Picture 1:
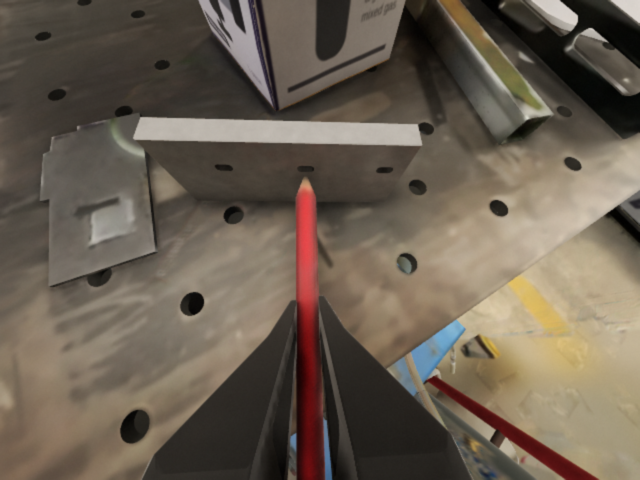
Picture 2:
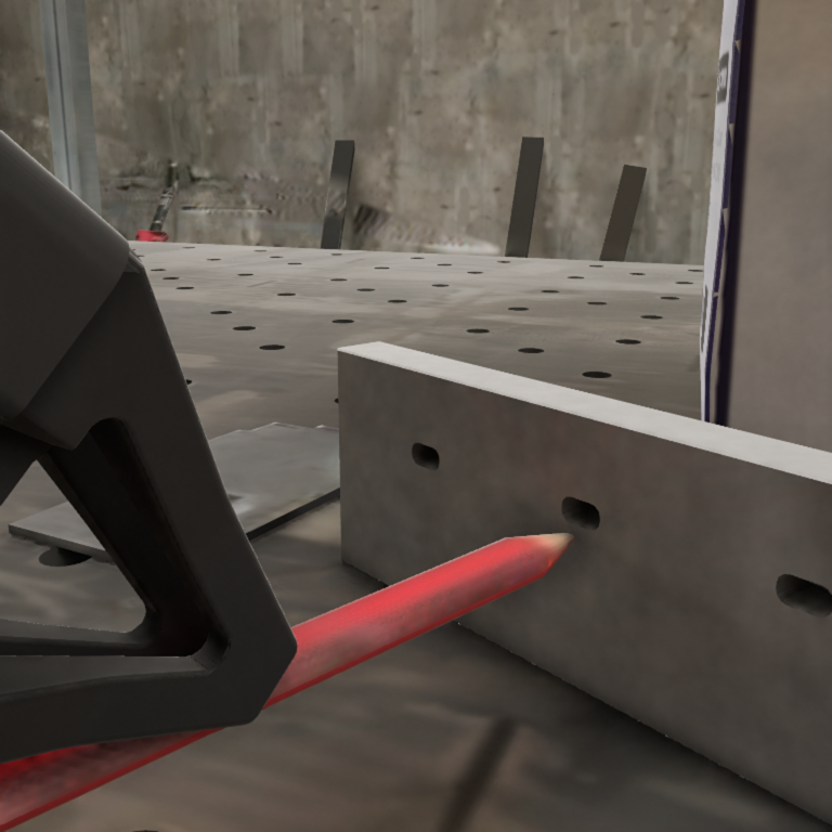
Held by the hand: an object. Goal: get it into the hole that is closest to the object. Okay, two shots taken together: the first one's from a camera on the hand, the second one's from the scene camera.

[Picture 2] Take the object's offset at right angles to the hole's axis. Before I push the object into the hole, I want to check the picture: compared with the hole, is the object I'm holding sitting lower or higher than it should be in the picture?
lower
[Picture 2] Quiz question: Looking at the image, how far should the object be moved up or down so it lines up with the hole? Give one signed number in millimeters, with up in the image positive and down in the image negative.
+3.9 mm
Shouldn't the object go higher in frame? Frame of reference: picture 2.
Yes
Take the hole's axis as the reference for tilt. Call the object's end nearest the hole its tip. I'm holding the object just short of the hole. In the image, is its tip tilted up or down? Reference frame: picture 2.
Up
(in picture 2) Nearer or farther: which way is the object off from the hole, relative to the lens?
Farther
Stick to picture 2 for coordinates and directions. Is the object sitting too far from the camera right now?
Yes
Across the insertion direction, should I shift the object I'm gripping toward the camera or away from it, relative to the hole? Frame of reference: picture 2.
I should shift it toward the camera.
